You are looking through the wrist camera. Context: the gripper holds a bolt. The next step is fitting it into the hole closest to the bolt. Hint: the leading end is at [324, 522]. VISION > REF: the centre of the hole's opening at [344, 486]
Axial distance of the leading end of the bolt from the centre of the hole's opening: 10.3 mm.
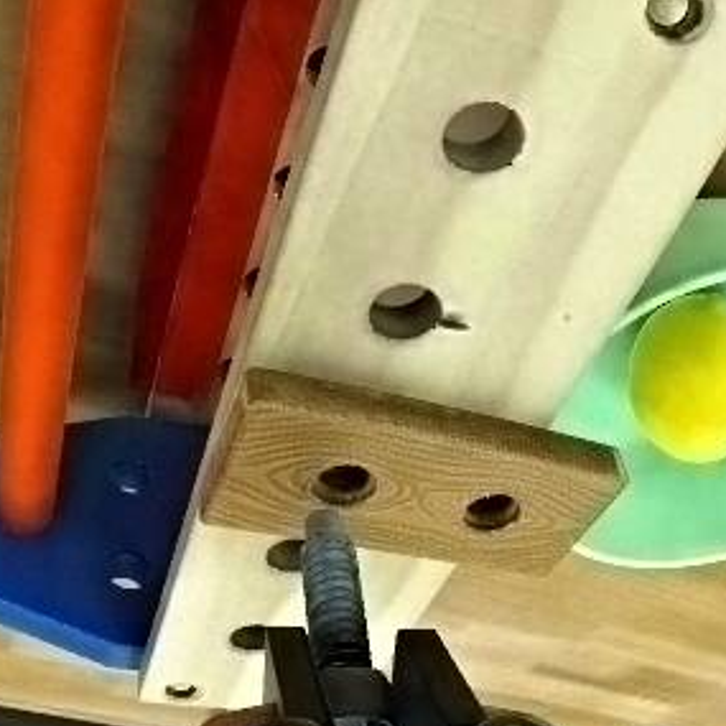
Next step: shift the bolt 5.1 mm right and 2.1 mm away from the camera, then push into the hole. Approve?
No. Tilt the bolt's tail end 6° away from the camera, pivoting on its leading end. Then make that move, and push it straight in.

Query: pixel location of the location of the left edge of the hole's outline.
[312, 490]

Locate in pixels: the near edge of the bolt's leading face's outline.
[322, 507]

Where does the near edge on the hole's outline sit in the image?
[341, 466]

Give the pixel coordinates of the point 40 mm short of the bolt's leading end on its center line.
[343, 684]

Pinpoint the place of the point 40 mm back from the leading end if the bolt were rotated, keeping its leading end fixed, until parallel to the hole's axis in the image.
[342, 697]
